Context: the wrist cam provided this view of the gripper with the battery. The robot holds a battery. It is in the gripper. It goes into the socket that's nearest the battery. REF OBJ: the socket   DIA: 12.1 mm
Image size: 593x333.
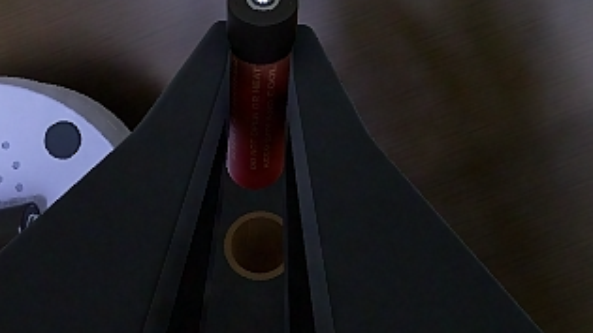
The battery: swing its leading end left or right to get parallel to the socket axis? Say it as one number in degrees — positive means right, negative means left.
-1
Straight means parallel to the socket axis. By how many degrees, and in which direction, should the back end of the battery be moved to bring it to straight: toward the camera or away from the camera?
8°, away from the camera
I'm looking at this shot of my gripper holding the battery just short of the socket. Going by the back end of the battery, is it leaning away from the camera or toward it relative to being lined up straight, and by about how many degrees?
Toward the camera, 8°
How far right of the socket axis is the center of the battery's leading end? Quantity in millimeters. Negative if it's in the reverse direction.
-2.1
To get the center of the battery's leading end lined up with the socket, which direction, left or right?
Right
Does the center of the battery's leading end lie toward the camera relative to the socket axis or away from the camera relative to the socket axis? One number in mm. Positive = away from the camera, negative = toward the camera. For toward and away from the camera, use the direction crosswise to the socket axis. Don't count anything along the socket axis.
-3.0
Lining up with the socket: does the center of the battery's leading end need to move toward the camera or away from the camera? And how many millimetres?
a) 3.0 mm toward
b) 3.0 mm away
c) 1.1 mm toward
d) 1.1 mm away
b
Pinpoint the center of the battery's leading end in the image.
(255, 163)
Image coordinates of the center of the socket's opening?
(260, 244)
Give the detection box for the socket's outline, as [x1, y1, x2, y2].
[230, 217, 289, 273]
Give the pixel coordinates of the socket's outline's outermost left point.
(230, 242)
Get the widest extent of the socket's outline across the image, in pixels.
59 px
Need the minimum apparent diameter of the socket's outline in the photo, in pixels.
56 px
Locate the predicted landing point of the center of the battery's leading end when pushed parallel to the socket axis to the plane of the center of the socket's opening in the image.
(249, 257)
